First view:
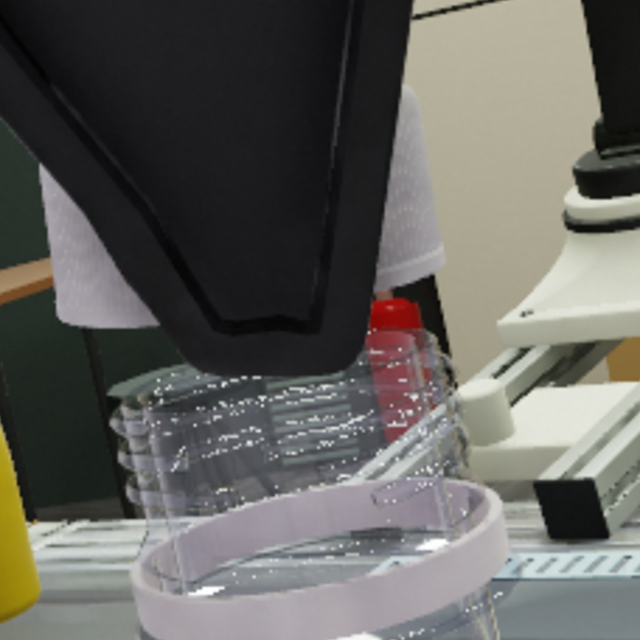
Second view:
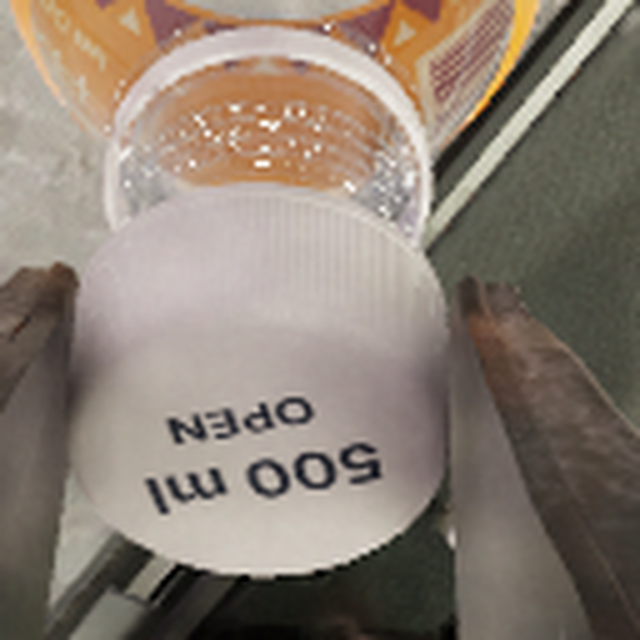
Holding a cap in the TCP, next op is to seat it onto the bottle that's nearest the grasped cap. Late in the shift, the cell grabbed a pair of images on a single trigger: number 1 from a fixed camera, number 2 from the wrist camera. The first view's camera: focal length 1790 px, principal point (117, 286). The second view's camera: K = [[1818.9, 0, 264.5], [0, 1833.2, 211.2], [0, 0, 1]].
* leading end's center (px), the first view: (249, 287)
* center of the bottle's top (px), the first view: (270, 369)
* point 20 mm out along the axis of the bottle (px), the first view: (215, 118)
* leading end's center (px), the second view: (260, 328)
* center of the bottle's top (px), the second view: (260, 280)
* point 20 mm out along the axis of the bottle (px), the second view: (256, 444)
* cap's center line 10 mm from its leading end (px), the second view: (257, 418)
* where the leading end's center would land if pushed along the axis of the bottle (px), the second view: (262, 278)
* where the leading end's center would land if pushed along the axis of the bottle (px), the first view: (267, 369)
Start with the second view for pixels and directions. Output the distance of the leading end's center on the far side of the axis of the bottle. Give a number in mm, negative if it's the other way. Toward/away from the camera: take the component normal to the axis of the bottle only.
-0.2
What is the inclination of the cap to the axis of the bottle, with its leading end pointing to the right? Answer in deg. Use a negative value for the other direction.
0.4
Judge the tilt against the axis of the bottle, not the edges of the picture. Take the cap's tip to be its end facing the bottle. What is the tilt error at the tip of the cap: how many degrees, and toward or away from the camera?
4.1° toward the camera
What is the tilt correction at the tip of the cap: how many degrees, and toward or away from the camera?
4.1° away from the camera
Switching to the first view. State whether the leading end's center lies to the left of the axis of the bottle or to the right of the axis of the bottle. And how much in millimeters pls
left, 0.2 mm
